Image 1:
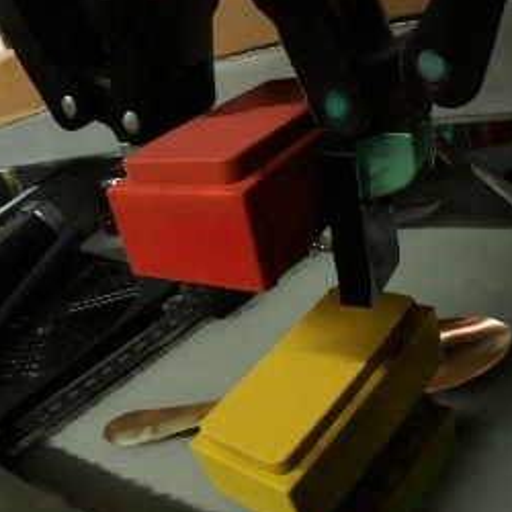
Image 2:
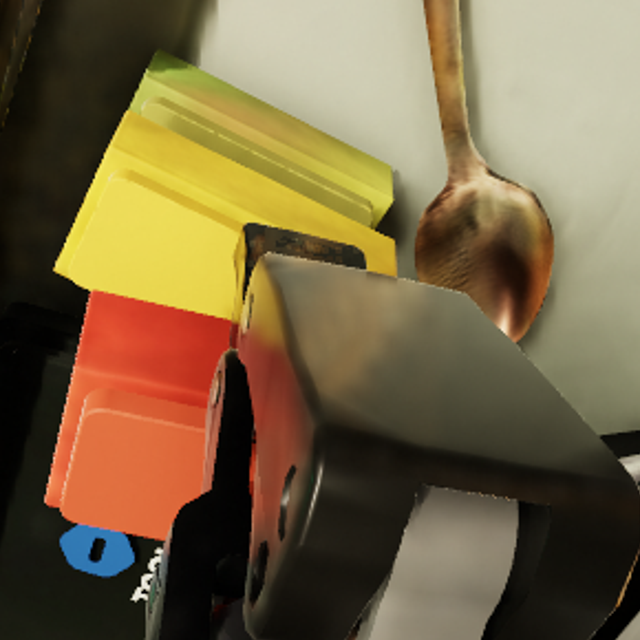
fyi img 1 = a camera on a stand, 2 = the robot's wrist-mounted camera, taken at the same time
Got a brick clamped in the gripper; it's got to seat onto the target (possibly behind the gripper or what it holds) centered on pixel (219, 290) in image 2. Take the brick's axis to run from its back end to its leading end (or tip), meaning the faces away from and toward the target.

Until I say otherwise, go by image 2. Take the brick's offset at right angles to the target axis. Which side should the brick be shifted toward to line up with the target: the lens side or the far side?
the far side
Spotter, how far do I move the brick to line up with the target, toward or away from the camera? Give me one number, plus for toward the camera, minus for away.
-1.9 mm
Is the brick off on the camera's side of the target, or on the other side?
the camera's side
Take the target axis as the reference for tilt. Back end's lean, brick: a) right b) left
a
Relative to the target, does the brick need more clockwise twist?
Yes.
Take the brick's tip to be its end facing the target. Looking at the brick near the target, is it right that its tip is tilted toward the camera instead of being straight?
Yes
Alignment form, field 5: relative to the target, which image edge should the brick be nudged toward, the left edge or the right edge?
Left edge
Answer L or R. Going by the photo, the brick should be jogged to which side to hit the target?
L
